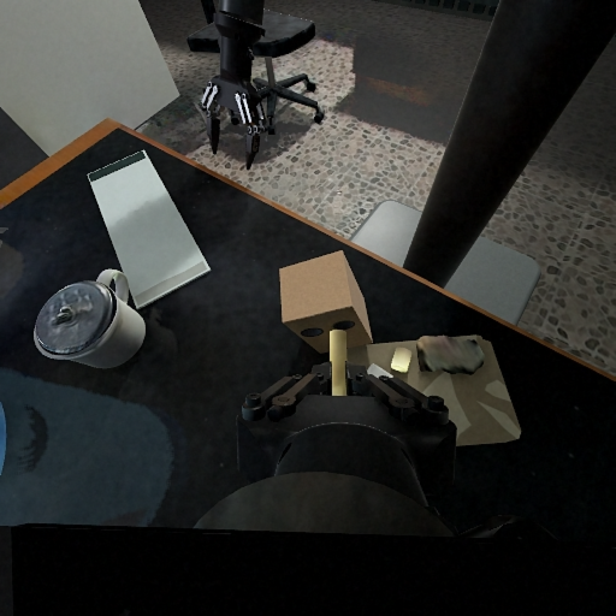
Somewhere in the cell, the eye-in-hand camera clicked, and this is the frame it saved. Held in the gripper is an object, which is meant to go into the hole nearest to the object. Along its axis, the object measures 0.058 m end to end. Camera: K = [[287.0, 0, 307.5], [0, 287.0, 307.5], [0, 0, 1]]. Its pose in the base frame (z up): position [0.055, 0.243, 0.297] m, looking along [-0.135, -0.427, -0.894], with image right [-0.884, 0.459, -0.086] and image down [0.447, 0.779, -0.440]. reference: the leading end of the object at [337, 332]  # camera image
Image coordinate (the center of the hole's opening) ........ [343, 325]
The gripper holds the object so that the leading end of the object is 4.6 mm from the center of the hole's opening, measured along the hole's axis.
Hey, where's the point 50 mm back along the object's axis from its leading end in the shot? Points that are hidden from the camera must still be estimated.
[338, 393]
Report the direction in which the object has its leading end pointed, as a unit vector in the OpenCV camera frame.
[0.03, -0.91, 0.40]
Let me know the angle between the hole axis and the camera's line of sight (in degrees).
67.8 degrees
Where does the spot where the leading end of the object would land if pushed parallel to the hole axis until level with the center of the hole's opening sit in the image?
[337, 327]
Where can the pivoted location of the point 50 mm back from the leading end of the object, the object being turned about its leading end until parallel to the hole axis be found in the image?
[346, 392]
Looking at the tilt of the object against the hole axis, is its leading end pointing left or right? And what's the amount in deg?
right, 6.9 degrees
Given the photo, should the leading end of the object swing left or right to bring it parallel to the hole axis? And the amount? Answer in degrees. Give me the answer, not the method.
left, 6.9 degrees
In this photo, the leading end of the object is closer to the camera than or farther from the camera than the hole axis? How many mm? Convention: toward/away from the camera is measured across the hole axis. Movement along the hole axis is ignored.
Can't tell exactly from this view: probably between 2.0 mm closer and 10.0 mm farther. A closer look or another angle would help.
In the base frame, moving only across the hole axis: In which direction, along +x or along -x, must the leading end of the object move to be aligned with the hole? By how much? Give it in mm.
-x, 4.7 mm
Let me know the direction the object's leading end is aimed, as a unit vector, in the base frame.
[-0.49, -0.87, 0.04]
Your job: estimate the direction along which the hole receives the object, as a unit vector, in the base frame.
[-0.38, -0.93, 0.00]
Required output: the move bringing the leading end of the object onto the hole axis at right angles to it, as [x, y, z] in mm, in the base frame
[-4.7, 1.9, 2.4]
